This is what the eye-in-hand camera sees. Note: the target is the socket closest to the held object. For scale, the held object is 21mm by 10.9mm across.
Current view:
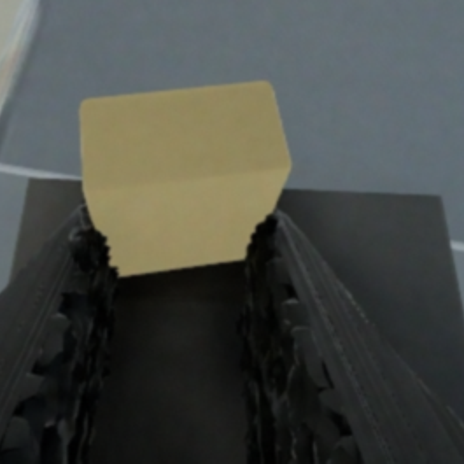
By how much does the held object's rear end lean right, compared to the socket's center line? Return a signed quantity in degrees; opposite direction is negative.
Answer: 1
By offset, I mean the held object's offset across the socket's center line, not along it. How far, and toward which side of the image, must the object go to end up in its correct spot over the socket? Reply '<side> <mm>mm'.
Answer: right 0.8mm
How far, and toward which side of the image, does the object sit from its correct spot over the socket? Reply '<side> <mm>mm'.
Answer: left 0.8mm
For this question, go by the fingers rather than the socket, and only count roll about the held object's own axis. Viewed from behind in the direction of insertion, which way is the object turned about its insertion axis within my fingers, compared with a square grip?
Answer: Anticlockwise
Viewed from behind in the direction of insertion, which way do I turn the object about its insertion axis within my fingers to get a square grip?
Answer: Clockwise
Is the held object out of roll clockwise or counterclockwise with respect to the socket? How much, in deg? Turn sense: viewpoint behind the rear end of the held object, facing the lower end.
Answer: 10 degrees counterclockwise
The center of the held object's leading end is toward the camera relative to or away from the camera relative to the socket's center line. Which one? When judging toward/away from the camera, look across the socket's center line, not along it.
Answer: away
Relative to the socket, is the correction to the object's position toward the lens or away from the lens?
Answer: Toward the lens
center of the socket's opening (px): [182, 253]
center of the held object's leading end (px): [177, 231]
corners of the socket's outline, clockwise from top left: [109, 208], [257, 214], [259, 302], [99, 296]
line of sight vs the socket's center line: 15 degrees
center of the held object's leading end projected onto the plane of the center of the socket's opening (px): [176, 240]
